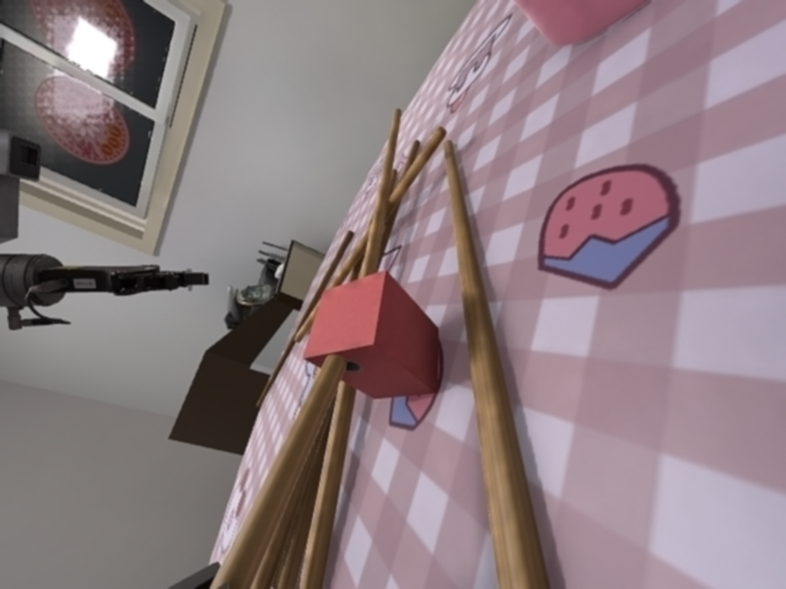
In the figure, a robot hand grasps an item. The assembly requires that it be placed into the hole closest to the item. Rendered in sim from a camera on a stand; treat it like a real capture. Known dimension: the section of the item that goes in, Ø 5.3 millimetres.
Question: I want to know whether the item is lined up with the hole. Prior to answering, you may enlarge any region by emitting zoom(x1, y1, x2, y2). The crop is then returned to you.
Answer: zoom(210, 280, 440, 510)
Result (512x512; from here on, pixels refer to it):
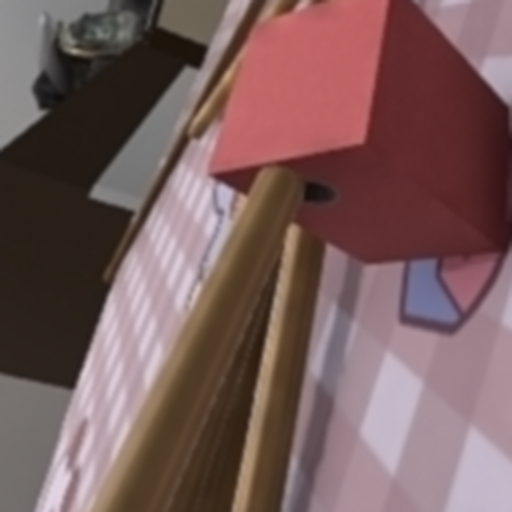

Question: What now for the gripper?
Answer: Swing the item's rear end 11° right, pivoting on its leading end. Move the item 0.0031 m right and 0.0095 m away from the camera. Then slide it straight in.

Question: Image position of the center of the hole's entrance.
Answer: (310, 192)

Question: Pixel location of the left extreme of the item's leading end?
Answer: (263, 164)

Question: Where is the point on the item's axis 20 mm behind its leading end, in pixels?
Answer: (191, 374)

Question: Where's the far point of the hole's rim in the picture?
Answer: (307, 201)

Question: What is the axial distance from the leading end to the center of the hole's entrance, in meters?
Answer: 0.0023 m

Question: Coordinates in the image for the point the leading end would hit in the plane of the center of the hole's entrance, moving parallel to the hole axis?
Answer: (290, 154)
